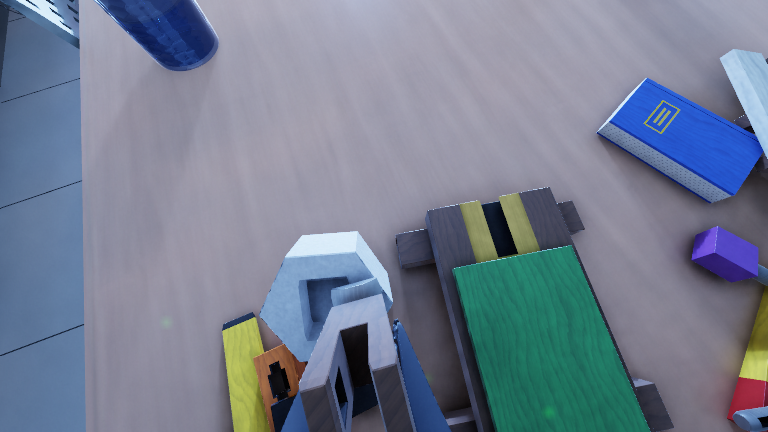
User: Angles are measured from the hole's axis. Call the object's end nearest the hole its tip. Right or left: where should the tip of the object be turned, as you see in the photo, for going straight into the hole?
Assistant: left

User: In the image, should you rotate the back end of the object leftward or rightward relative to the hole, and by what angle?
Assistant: Rightward, 2.1°

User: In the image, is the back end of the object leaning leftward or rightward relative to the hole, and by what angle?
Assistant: Leftward, 2.1°

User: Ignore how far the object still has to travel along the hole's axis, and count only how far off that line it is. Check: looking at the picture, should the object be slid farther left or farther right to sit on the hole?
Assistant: Farther left

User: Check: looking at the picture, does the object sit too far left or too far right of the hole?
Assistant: Too far right

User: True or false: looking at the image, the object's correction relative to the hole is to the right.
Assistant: False

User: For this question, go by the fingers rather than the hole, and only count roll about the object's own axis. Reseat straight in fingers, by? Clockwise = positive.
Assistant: +12.9°

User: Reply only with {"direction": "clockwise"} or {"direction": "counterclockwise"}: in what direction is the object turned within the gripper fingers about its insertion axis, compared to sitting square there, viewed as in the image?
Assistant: {"direction": "counterclockwise"}

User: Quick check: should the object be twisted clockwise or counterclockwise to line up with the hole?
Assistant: clockwise

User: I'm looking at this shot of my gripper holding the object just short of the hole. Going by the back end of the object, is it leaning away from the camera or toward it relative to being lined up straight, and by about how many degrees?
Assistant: Toward the camera, 14.3°

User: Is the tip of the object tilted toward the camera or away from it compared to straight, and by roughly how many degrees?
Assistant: Away from the camera, 14.3°

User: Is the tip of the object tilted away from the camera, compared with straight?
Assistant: Yes
